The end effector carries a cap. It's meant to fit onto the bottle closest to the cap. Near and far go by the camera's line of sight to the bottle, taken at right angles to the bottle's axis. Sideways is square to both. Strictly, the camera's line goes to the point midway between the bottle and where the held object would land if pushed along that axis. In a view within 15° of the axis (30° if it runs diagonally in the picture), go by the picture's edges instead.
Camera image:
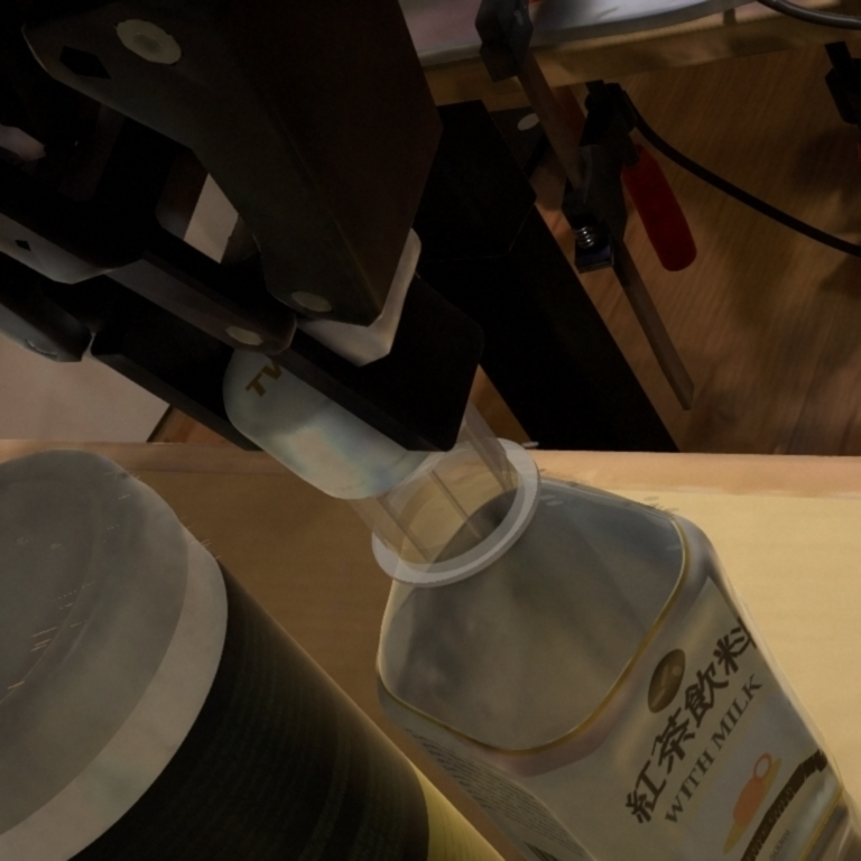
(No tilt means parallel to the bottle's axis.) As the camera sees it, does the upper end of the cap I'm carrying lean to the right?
No
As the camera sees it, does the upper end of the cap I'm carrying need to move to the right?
Yes
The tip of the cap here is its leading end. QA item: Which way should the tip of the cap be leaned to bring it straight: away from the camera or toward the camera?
The tip should be leaned 8° toward the camera.
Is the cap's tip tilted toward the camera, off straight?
No.
